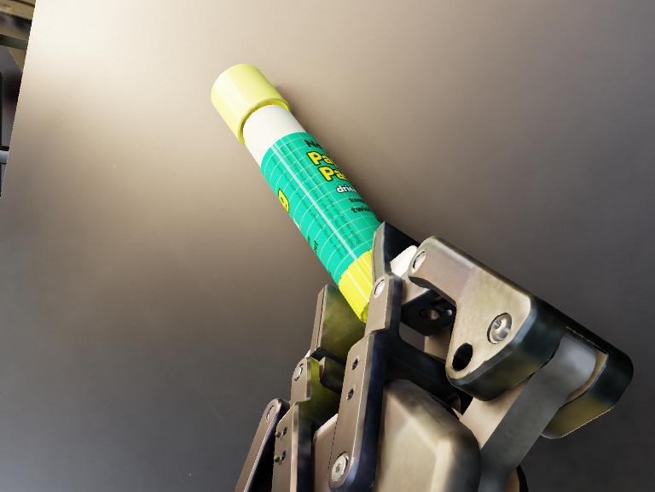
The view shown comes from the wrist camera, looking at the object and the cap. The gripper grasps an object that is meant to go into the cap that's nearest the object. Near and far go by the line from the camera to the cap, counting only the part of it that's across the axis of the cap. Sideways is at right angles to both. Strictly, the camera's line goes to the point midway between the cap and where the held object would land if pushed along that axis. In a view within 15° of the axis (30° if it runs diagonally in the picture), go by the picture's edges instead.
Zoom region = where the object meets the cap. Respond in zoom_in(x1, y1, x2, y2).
zoom_in(200, 60, 410, 270)
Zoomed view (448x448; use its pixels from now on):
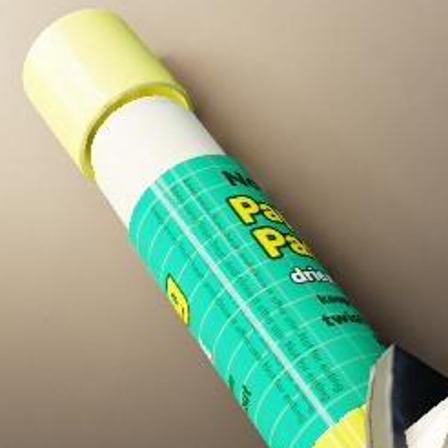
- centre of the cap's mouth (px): x=138, y=137
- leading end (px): x=139, y=140
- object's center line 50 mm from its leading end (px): x=247, y=287
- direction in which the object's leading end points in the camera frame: [-0.51, -0.72, 0.47]
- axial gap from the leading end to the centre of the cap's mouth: 2.5 mm
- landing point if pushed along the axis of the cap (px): x=133, y=133
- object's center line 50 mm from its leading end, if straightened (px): x=256, y=288
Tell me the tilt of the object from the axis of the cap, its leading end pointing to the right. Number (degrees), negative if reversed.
+1.6
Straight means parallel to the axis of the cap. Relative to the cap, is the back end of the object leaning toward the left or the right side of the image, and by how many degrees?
Toward the left side, 1.6 degrees
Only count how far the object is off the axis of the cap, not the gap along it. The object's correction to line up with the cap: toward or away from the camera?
Away
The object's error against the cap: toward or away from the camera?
Toward
